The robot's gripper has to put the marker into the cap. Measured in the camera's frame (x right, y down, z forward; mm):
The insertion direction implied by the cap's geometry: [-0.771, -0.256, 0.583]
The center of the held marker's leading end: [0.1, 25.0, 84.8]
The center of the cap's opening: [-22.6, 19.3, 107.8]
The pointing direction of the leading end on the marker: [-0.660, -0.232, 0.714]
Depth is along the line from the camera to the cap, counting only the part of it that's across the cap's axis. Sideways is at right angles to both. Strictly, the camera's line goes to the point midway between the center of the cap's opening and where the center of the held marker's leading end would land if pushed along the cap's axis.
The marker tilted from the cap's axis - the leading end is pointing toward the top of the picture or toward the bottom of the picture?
up

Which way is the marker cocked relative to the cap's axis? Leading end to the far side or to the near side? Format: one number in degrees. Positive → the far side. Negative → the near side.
9

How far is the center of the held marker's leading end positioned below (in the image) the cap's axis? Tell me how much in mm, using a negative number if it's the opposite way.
0

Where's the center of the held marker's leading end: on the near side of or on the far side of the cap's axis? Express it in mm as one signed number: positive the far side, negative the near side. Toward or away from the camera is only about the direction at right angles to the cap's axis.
-5
